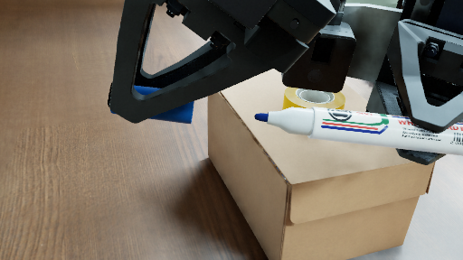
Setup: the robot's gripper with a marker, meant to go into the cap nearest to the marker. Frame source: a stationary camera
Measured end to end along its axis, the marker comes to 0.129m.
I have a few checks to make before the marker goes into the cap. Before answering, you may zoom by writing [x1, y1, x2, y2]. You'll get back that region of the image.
[160, 10, 330, 180]
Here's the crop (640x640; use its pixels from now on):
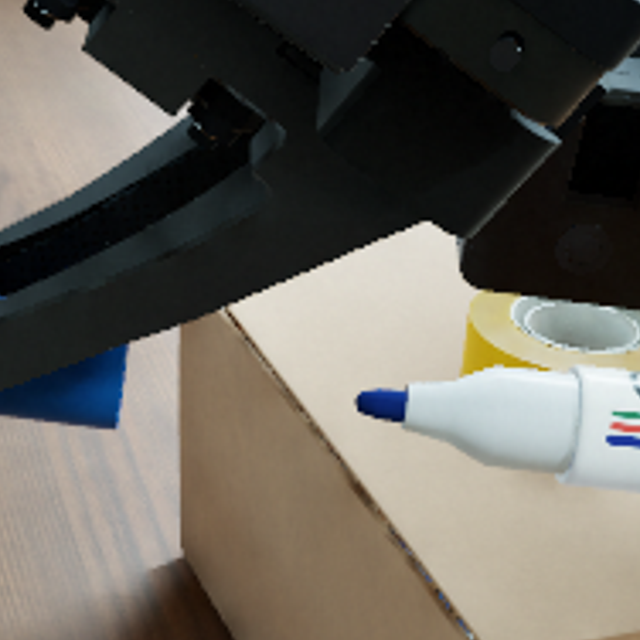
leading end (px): (353, 401)
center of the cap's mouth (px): (124, 371)
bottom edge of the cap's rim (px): (118, 423)
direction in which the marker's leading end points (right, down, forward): [-0.99, -0.11, -0.06]
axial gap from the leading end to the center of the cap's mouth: 29.4 mm
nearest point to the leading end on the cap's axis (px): (351, 399)
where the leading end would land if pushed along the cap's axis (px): (123, 372)
